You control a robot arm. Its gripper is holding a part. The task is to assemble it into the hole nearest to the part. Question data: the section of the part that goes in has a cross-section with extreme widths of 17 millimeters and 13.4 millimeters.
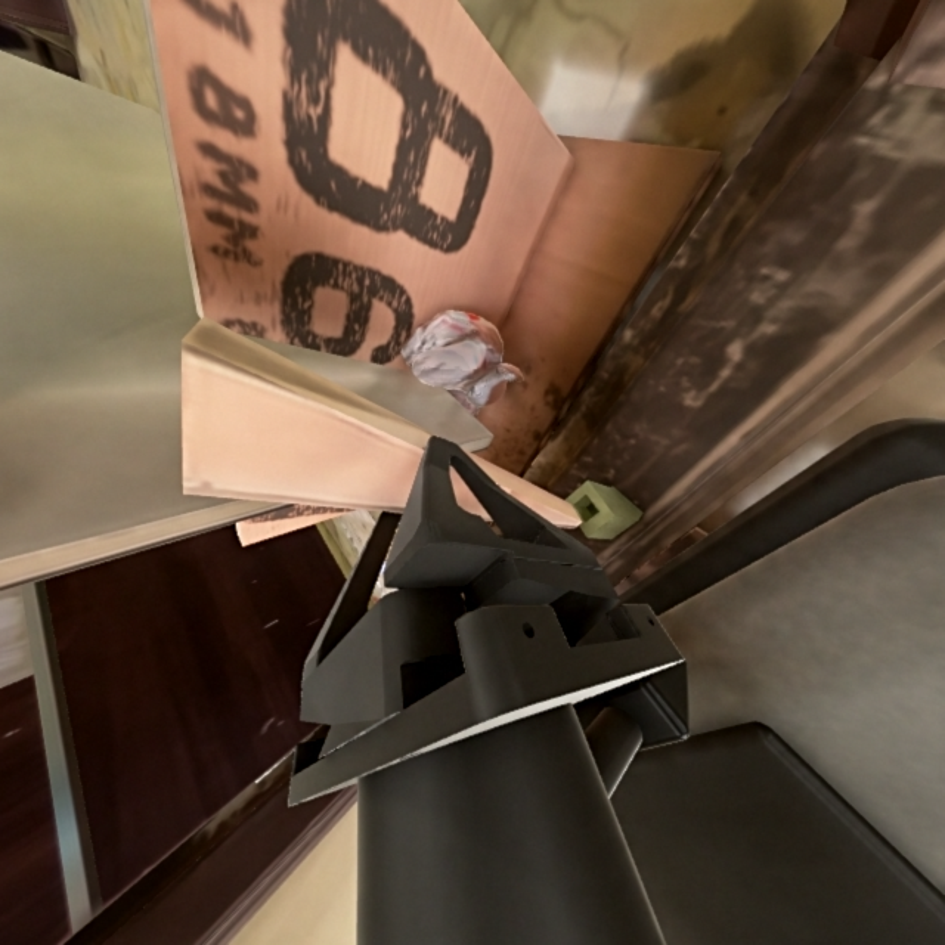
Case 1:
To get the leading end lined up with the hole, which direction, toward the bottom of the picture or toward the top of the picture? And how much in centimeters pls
0.8 cm up

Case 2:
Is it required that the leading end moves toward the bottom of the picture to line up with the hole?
No

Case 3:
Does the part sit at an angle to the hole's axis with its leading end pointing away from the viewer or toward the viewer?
Toward

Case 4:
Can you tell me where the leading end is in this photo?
(572, 516)

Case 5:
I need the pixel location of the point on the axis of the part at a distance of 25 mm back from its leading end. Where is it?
(552, 510)

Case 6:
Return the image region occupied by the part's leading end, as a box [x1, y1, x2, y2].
[563, 503, 582, 528]

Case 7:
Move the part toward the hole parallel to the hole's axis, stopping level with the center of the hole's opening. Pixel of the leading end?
(584, 517)
